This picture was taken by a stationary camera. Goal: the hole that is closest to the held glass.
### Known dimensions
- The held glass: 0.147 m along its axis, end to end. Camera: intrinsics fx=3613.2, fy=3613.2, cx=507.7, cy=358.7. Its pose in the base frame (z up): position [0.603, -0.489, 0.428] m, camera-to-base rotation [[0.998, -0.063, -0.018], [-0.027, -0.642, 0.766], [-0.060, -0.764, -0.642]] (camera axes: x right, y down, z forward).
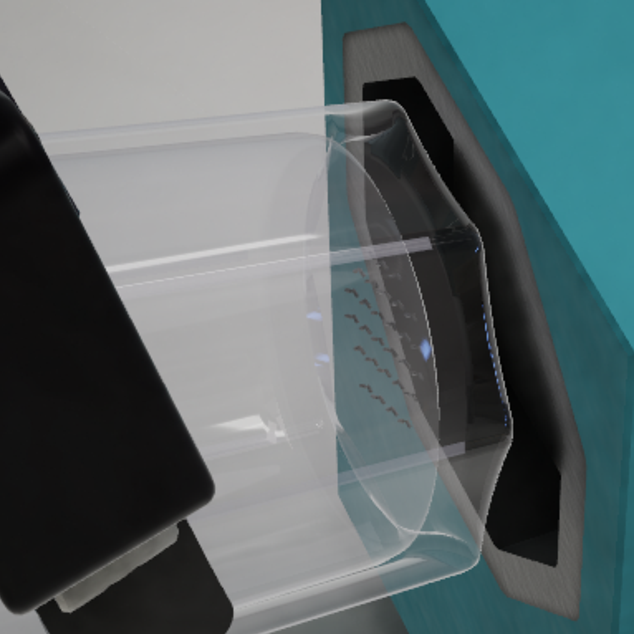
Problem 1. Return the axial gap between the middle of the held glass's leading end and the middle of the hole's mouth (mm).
7.9 mm
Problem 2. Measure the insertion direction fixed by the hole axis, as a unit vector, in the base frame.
[0.93, 0.37, 0.00]
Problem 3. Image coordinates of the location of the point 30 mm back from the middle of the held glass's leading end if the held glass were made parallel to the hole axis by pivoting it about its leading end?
[200, 399]
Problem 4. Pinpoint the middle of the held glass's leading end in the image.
[402, 334]
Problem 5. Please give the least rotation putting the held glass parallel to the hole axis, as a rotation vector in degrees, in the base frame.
[4, -10, -3]
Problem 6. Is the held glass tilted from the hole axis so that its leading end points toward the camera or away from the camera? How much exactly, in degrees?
away, 9°
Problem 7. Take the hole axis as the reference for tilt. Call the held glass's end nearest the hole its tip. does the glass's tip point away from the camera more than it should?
yes
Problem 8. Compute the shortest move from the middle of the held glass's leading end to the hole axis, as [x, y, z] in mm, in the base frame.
[0.6, -1.5, 0.6]
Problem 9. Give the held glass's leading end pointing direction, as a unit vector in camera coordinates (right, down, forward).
[0.89, -0.18, 0.42]
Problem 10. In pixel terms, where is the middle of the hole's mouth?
[457, 321]
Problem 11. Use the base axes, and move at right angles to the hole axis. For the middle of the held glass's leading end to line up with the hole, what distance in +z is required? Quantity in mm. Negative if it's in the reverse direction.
0.6
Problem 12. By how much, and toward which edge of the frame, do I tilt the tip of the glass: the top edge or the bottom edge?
6° toward the top edge
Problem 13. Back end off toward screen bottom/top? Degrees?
Toward screen top, 6°
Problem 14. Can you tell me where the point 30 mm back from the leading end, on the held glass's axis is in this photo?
[203, 374]
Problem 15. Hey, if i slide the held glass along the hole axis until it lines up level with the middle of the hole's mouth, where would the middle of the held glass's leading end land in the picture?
[453, 318]
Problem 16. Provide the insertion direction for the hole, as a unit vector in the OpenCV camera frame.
[0.92, -0.30, 0.27]
